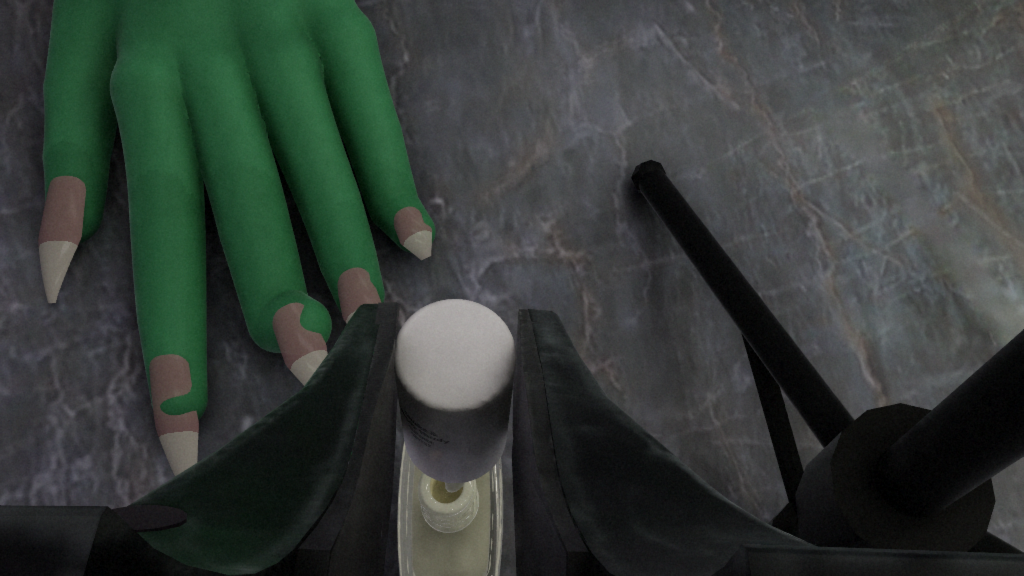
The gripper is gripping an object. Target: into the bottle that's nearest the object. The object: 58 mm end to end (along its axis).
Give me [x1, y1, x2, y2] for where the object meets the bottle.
[340, 366, 550, 576]
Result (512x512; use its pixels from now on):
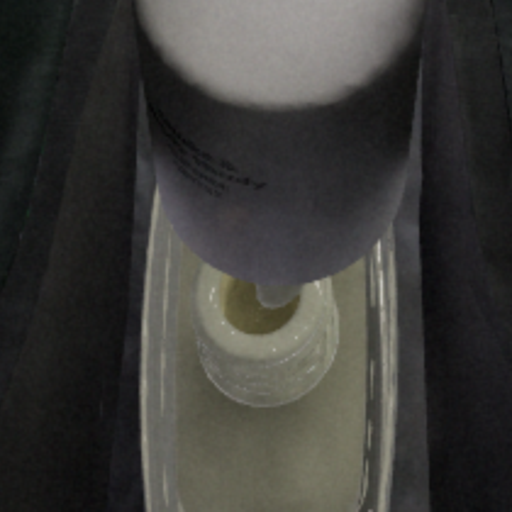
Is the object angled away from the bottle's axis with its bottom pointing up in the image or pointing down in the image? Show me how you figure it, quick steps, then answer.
Bottom at (282, 290)
50 mm back along its center line: (280, 25)
If it were straight, that would be at (266, 55)
The difference has a component of 30.4 px up in the image
At about 17.54 px/mm, that's 30.4 / 17.54 = 1.7 mm
Its top leans asin(1.7 / 50) = 2° that way, so its bottom points down in the image
So: down
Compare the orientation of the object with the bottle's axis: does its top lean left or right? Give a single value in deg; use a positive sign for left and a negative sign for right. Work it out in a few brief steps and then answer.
Bottom at (282, 290)
50 mm back along its center line: (280, 25)
If it were straight, that would be at (266, 55)
The difference has a component of 13.2 px right
At about 18.58 px/mm, that's 13.2 / 18.58 = 0.7 mm
Its top leans asin(0.7 / 50) = 1° that way, so its bottom points left
So: -1
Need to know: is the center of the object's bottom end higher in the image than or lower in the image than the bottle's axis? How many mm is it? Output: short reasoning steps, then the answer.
Bottom at (282, 290), bottle at (260, 291)
Gap along the axis ≈ 20.0 mm
Pushed straight in, it lands at (287, 355)
Its miss has a component of 64.2 px down in the image
Scale that way ≈ 12.62 px/mm
Offset = 64.2 / 12.62 = 5.1 mm
So: lower, 5.1 mm
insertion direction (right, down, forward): [-0.03, 0.42, 0.91]
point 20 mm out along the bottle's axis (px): (253, 220)
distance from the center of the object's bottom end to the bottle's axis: 5.6 mm
